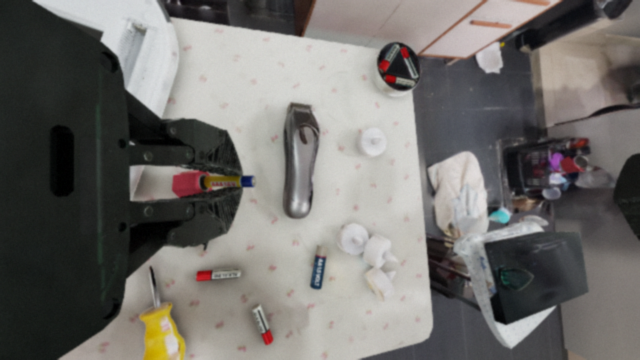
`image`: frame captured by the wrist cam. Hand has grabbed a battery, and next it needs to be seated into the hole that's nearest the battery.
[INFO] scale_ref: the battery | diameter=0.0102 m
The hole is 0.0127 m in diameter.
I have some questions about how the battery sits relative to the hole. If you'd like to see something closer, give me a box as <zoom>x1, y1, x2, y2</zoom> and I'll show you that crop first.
<zoom>170, 100, 270, 200</zoom>
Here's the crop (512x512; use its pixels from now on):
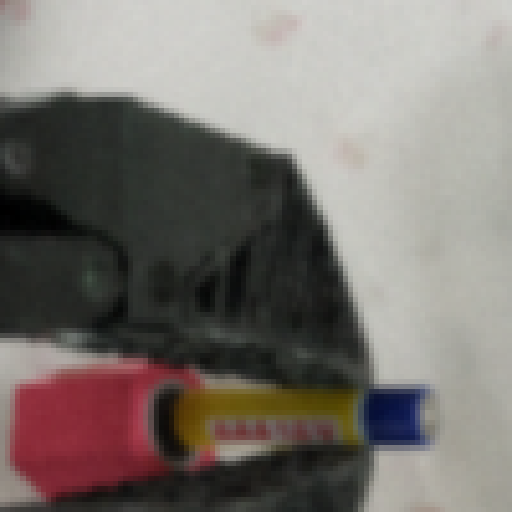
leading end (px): (190, 418)
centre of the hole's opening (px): (176, 423)
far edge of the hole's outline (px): (200, 420)
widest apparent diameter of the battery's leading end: 60 px
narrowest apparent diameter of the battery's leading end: 39 px
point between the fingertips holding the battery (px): (333, 417)
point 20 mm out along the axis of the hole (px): (285, 409)
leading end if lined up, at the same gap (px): (185, 422)
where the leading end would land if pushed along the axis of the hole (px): (182, 419)
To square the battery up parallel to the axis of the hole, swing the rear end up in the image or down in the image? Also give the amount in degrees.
up, 6 degrees
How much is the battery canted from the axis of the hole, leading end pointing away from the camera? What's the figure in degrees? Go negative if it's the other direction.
+2
